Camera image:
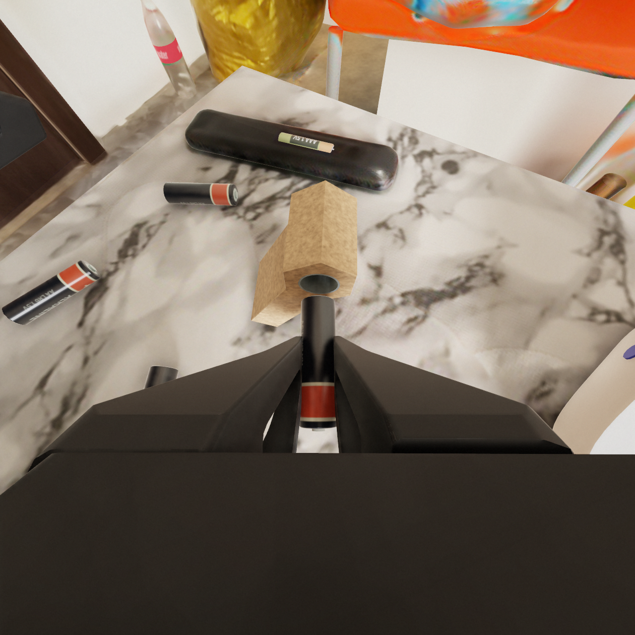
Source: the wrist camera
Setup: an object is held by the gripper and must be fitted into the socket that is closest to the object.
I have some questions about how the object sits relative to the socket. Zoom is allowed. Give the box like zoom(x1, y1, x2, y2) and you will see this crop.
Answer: zoom(210, 240, 410, 440)
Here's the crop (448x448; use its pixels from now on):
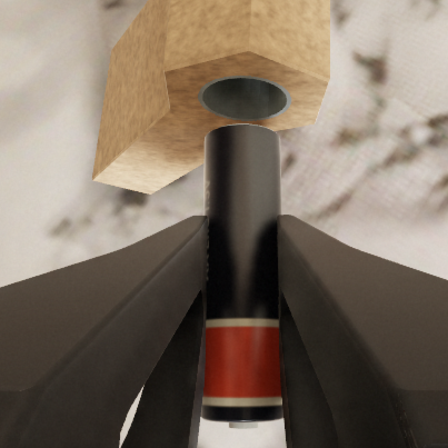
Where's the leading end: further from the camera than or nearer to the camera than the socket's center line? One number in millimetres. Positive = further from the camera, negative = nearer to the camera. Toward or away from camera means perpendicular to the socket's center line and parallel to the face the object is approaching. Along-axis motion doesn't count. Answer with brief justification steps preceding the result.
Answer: Leading end at (242, 136), socket at (244, 99)
Gap along the axis ≈ 5.1 mm
Pushed straight in, it lands at (243, 112)
Its miss has a component of 12.4 px further from the camera
Scale that way ≈ 2.54 px/mm
Offset = 12.4 / 2.54 = 4.9 mm
Final answer: 4.9
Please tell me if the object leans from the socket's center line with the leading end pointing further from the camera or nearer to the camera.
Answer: nearer
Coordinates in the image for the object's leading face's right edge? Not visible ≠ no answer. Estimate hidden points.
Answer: (280, 136)
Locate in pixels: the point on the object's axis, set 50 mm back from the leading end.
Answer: (243, 427)
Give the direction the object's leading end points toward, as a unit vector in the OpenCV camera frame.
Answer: [0.00, -0.95, 0.30]
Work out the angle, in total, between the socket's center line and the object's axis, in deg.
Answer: 5°
